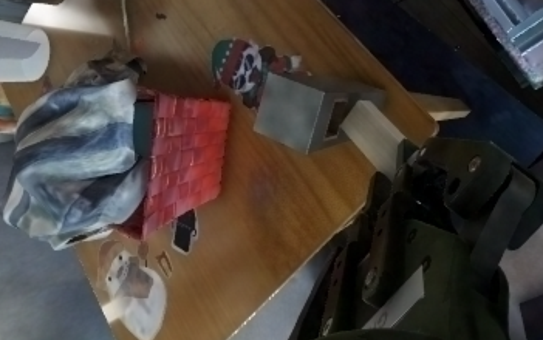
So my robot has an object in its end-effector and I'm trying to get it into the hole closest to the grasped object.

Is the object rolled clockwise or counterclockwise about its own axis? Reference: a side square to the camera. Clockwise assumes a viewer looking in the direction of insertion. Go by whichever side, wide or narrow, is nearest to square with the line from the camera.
counterclockwise
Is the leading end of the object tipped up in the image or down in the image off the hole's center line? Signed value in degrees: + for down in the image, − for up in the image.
-23.2
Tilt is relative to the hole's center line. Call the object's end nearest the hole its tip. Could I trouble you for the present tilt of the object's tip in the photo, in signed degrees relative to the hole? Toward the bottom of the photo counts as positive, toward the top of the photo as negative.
-23.2°
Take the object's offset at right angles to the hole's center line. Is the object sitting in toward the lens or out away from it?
out
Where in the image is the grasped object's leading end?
(354, 113)
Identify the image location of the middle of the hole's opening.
(335, 119)
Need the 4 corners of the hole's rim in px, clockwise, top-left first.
(335, 101), (346, 101), (336, 135), (324, 138)
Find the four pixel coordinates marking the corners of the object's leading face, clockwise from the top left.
(358, 99), (369, 100), (351, 125), (339, 126)
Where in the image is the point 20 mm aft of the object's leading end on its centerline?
(372, 132)
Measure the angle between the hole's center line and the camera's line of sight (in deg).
62.6
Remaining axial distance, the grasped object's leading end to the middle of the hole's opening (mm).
6.2 mm
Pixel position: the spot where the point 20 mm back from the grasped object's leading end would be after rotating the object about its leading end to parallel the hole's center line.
(379, 122)
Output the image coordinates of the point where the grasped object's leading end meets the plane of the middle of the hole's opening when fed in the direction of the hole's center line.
(347, 110)
